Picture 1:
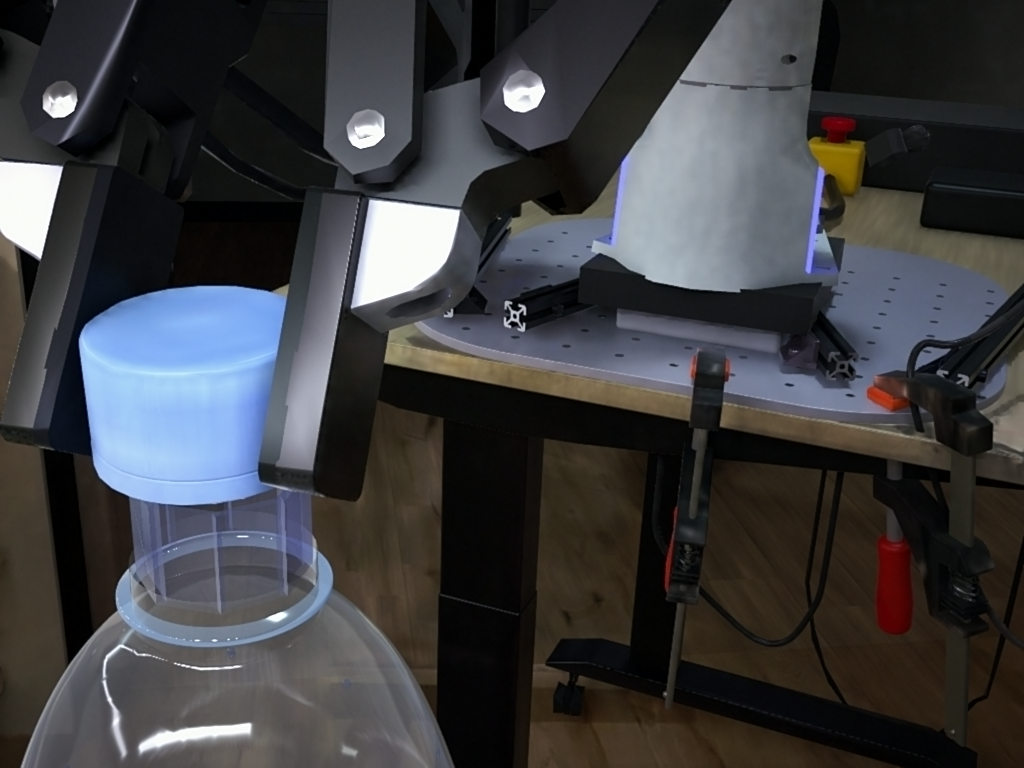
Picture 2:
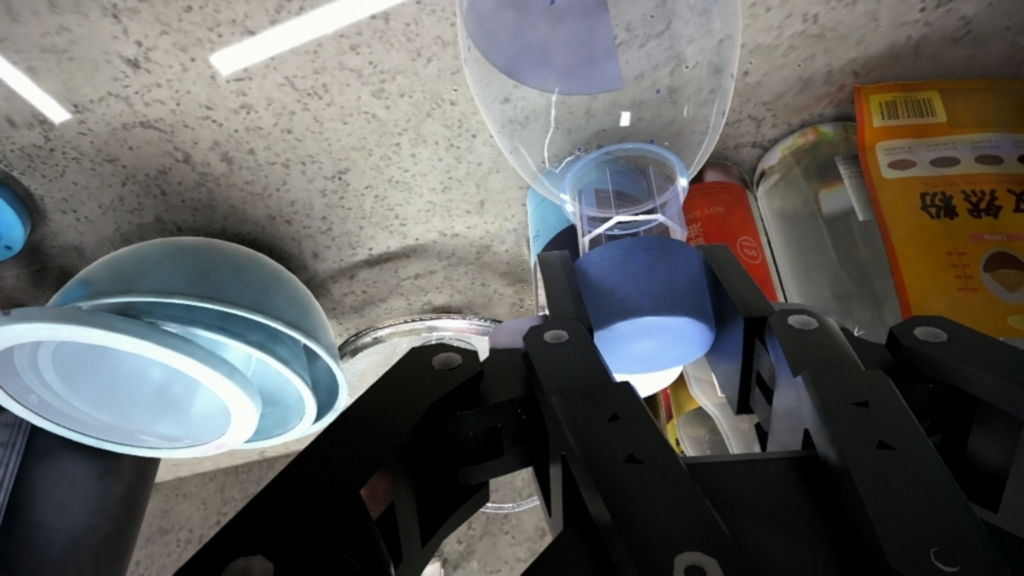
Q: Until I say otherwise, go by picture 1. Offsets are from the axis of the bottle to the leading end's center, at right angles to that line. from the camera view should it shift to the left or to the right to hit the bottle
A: to the right

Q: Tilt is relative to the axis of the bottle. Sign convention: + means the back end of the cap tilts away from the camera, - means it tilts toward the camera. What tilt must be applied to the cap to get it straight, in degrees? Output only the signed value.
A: +5

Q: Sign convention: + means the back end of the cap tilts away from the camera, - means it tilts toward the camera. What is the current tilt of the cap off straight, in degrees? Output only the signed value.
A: -5

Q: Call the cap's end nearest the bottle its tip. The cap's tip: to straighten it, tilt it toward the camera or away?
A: Toward, by 5°.

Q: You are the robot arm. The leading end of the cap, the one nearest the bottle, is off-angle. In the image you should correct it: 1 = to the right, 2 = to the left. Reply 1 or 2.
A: 2

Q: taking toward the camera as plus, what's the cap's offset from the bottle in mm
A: +2 mm
